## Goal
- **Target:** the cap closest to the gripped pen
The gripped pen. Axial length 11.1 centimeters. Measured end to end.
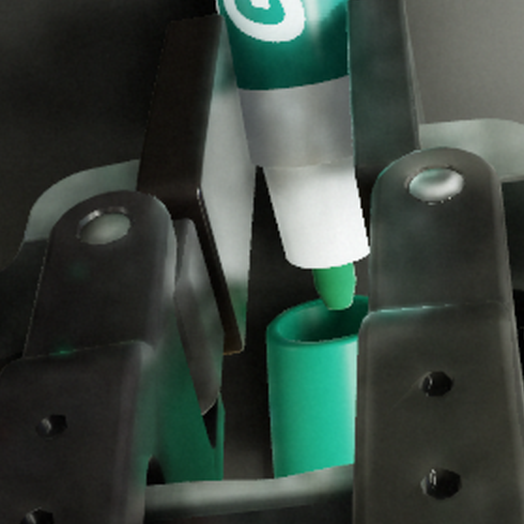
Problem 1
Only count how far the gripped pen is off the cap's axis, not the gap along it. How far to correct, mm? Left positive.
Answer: 1.7 mm

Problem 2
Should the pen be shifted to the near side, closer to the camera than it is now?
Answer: No
